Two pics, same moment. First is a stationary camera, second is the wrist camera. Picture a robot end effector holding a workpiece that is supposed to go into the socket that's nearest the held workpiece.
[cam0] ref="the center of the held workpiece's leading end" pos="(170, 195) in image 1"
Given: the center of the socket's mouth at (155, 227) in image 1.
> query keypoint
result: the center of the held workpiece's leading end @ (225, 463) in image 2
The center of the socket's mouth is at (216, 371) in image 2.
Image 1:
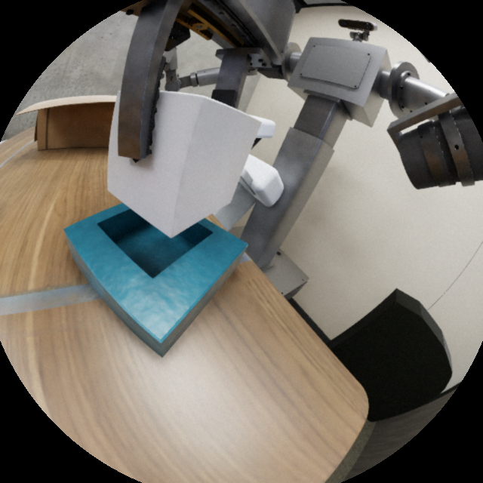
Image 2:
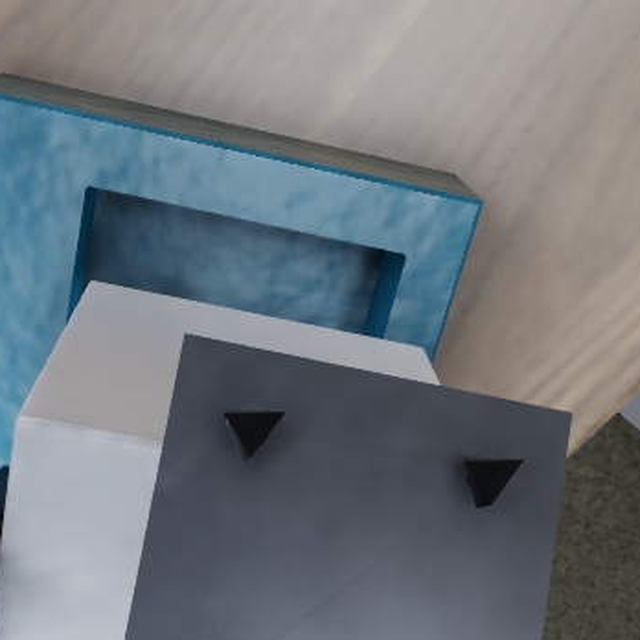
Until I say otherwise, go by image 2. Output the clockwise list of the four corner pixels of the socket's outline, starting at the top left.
(86, 185), (407, 254), (327, 530), (43, 476)

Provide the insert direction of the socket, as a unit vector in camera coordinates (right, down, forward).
[0.00, -0.42, 0.91]

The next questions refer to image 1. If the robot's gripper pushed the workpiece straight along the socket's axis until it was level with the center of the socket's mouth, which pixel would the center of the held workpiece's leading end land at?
(165, 230)

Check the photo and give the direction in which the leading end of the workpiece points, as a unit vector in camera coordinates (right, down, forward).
[-0.34, 0.75, 0.57]

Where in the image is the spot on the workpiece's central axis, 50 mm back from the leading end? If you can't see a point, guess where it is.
(186, 123)

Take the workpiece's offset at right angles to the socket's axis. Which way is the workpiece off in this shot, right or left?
It's off to the right.

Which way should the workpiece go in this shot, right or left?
It should go left.

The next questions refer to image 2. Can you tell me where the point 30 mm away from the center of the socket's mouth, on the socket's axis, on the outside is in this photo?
(212, 425)

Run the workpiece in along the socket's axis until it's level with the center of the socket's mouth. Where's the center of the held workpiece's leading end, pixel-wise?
(227, 405)

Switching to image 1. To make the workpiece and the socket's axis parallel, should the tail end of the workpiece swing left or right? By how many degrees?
Right, 0.5 deg

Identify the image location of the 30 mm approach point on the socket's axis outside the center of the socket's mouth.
(158, 193)
